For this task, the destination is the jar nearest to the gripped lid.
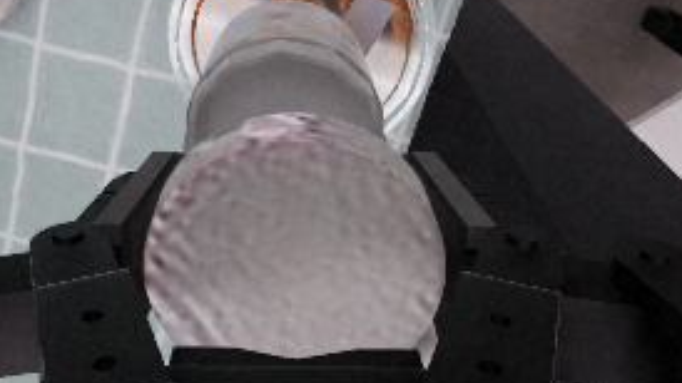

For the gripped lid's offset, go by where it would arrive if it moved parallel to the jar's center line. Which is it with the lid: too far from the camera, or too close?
Too far from the camera, 2.7 mm.

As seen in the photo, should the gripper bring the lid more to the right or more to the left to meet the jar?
It should bring it more to the left.

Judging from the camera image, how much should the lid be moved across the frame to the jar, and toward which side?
2.4 mm toward the left

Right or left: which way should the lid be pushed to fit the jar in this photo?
It should be pushed to the left.
